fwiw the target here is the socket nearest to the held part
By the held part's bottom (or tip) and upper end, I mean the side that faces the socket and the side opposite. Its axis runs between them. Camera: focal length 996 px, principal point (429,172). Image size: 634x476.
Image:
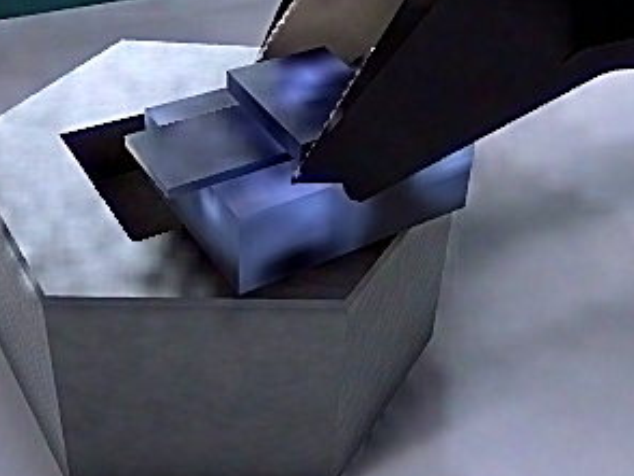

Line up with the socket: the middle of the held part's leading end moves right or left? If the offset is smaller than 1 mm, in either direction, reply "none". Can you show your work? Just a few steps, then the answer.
Bottom at (309,194), socket at (217,150)
Gap along the axis ≈ 0.4 mm
Pushed straight in, it lands at (308,197)
Its miss has a component of 92.7 px right
Scale that way ≈ 9.65 px/mm
Offset = 92.7 / 9.65 = 9.6 mm
Answer: left
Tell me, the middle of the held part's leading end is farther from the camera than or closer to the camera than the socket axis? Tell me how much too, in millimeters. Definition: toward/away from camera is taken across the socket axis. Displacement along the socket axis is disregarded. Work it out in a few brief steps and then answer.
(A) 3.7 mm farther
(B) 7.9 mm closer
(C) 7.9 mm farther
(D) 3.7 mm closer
Bottom at (309,194), socket at (217,150)
Gap along the axis ≈ 0.4 mm
Pushed straight in, it lands at (308,197)
Its miss has a component of 45.3 px closer to the camera
Scale that way ≈ 5.71 px/mm
Offset = 45.3 / 5.71 = 7.9 mm
Answer: B
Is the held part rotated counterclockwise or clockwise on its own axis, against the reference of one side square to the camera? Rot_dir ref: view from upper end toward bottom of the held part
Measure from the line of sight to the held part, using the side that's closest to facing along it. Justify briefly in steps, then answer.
Across its bottom, its midline runs from (191,235) to (411,159)
Square to the camera, that would run from (179,189) to (434,199)
So it's rolled about 32° counterclockwise
Answer: counterclockwise
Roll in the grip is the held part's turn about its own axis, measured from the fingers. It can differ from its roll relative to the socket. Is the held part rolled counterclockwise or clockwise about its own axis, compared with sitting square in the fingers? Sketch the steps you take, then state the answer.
Across its bottom, its midline runs from (191,235) to (411,159)
Square in the fingers, that would run from (180,212) to (427,178)
So it's rolled about 17° counterclockwise
Answer: counterclockwise
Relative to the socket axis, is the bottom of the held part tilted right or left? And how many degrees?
right, 1°
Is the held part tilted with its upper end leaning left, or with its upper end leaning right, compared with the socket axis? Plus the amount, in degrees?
left, 1°
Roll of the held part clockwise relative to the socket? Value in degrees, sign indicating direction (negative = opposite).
-1
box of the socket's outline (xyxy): [58, 78, 372, 242]
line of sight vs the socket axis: 54°
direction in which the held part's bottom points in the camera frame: [-0.10, 0.80, 0.59]
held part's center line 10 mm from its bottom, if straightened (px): (313,113)
